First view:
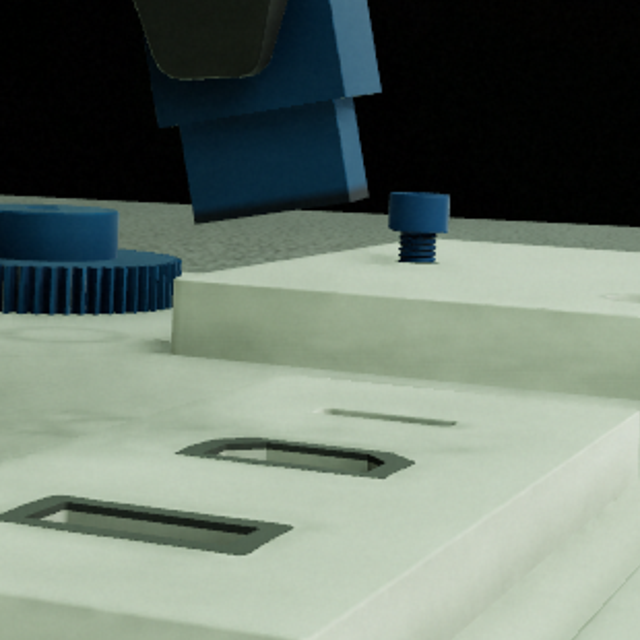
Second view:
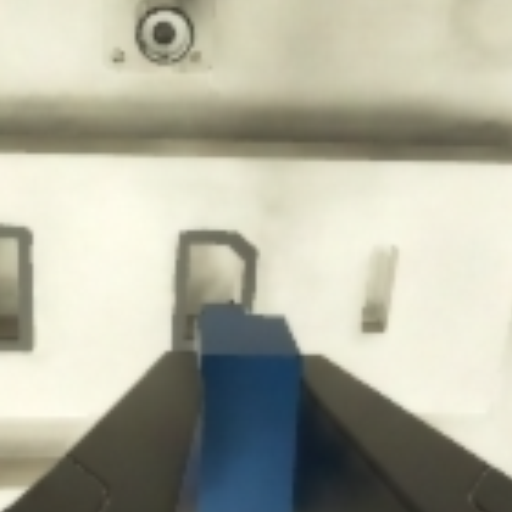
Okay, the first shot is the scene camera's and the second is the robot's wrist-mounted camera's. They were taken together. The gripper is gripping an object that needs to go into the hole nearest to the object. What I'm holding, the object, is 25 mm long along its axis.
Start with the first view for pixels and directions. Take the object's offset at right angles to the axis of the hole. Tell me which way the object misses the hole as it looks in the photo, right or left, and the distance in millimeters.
Left, 2.4 millimeters
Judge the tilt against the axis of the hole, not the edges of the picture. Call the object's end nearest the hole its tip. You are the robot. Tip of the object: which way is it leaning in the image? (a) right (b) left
a
